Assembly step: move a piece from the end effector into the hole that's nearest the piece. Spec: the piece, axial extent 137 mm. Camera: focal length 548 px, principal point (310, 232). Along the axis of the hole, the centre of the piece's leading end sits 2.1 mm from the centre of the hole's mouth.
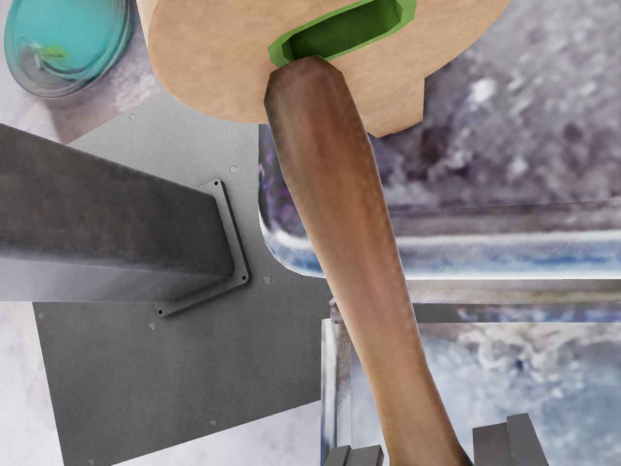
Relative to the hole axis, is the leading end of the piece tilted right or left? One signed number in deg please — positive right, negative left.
-1.4

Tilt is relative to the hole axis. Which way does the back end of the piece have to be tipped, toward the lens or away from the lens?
Toward the lens

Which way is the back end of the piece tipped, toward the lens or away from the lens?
Away from the lens

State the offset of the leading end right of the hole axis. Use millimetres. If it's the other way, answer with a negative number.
-11.2

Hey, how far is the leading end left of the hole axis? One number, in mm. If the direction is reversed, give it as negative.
11.2
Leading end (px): (292, 60)
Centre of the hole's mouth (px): (342, 33)
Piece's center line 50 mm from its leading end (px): (369, 287)
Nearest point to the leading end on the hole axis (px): (344, 42)
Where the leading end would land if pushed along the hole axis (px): (290, 51)
